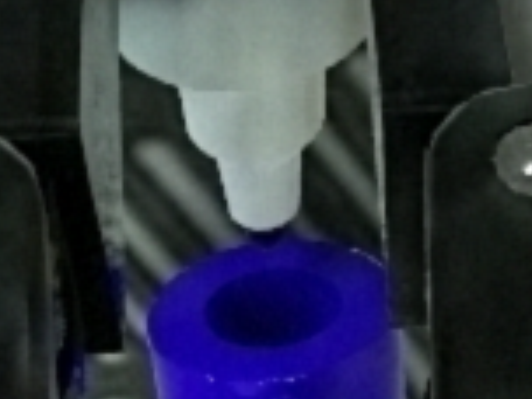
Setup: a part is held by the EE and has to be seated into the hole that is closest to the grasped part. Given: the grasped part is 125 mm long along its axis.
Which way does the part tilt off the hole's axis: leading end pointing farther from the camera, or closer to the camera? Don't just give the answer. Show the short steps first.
If it were straight, the part would be seen about 41° from end-on
It's seen about 28° from end-on
Its back end leans 41 - 28 = 13° closer to the camera, so its leading end points farther from the camera
Answer: farther
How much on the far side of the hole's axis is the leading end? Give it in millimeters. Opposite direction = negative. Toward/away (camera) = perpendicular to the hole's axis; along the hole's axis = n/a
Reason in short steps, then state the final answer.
Leading end at [268, 248], hole at [273, 308]
Gap along the axis ≈ 3.9 mm
Pushed straight in, it lands at [271, 276]
Its miss has a component of 31.8 px farther from the camera
Scale that way ≈ 8.64 px/mm
Offset = 31.8 / 8.64 = 3.7 mm
Answer: 3.7
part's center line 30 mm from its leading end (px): [249, 68]
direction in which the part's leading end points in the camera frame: [0.03, 0.57, 0.82]
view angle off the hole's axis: 40°
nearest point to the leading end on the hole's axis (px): [269, 280]
